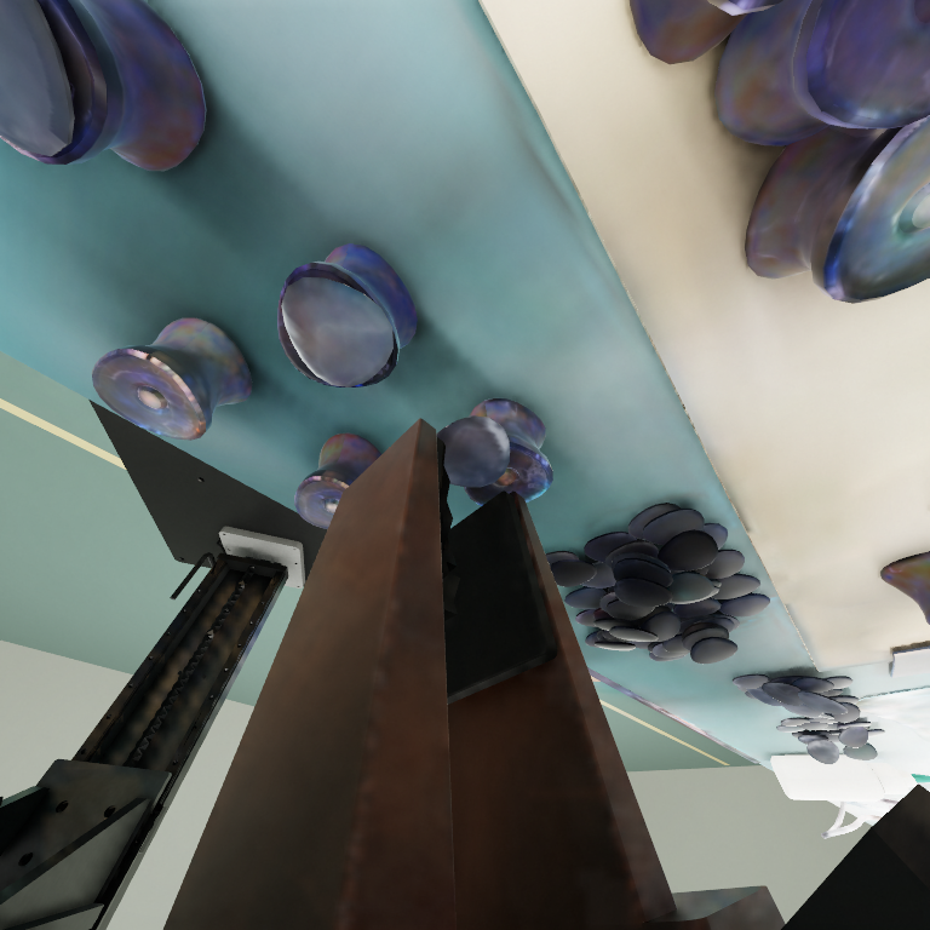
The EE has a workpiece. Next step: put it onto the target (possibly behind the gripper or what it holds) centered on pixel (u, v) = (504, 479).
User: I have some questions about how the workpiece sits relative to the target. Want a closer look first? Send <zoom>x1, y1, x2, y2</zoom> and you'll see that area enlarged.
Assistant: <zoom>310, 280, 580, 550</zoom>
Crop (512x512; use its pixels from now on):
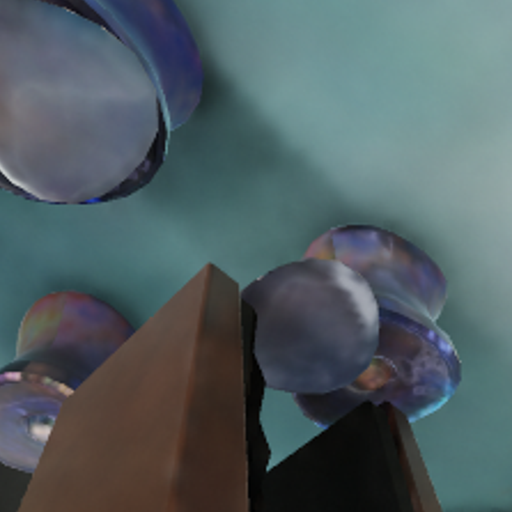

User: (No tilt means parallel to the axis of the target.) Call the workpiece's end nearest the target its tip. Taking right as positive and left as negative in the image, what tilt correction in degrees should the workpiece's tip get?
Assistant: 9°

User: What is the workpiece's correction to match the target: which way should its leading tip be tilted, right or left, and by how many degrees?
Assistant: Right, 9 degrees

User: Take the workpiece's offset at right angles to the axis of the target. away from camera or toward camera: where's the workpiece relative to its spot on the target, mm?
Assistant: toward camera, 10.2 mm

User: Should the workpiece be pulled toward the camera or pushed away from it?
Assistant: pushed
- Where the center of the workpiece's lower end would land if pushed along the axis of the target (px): [302, 316]
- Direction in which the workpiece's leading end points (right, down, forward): [-0.08, -0.64, 0.77]

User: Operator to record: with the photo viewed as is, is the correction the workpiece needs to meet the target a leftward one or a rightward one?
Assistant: Rightward

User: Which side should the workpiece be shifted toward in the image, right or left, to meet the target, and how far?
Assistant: Right, 8.7 mm
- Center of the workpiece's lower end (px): [300, 329]

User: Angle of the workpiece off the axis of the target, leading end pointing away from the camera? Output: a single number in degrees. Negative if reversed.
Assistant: 1
